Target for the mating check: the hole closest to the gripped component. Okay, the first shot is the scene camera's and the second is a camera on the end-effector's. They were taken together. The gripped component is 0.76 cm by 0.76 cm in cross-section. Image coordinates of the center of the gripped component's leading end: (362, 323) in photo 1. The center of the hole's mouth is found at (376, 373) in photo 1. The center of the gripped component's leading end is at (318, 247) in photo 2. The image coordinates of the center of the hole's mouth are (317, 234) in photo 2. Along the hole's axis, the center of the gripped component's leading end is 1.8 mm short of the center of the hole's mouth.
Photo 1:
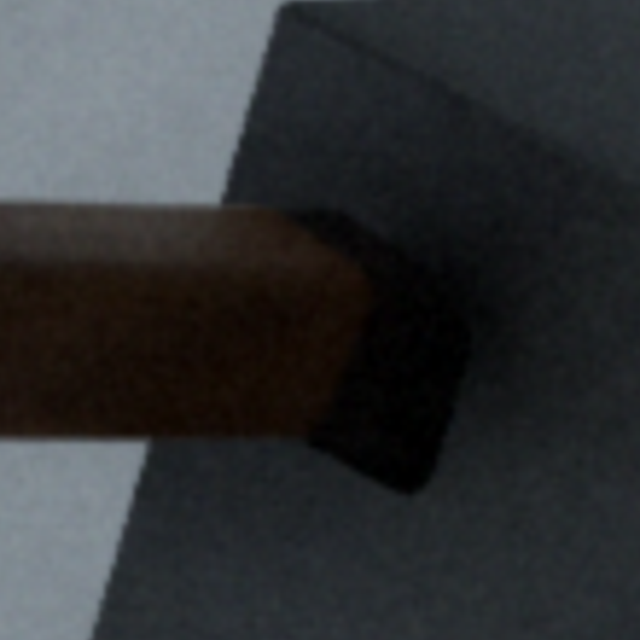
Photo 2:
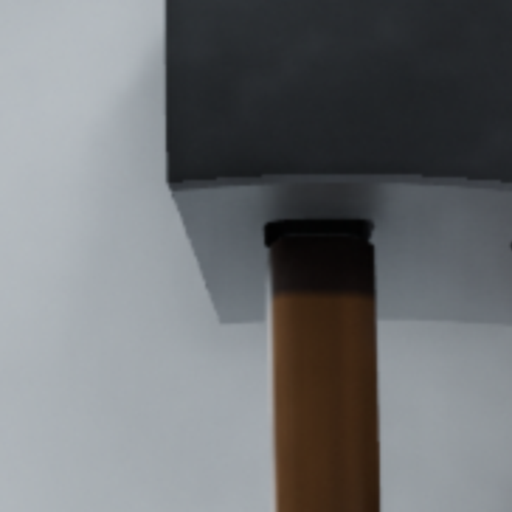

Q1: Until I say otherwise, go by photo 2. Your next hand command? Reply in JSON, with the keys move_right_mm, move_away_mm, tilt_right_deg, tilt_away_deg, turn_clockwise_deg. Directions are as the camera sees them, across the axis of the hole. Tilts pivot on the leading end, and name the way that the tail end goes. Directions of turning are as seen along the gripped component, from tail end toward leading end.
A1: {"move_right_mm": 0.0, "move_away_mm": 2.3, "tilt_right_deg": 1, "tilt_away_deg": 4, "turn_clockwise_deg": -5}
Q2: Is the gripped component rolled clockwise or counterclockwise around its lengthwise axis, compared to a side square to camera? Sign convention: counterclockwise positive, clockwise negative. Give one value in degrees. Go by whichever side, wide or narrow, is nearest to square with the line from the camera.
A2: -7
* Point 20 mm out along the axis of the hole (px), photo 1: (56, 410)
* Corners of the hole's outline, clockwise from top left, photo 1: (328, 239), (481, 320), (423, 508), (272, 425)
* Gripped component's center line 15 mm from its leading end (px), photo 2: (322, 428)
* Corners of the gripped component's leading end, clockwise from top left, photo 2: (270, 228), (378, 231), (361, 265), (264, 263)
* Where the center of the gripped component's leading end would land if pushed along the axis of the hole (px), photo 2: (317, 226)
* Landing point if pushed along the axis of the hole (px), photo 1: (390, 320)
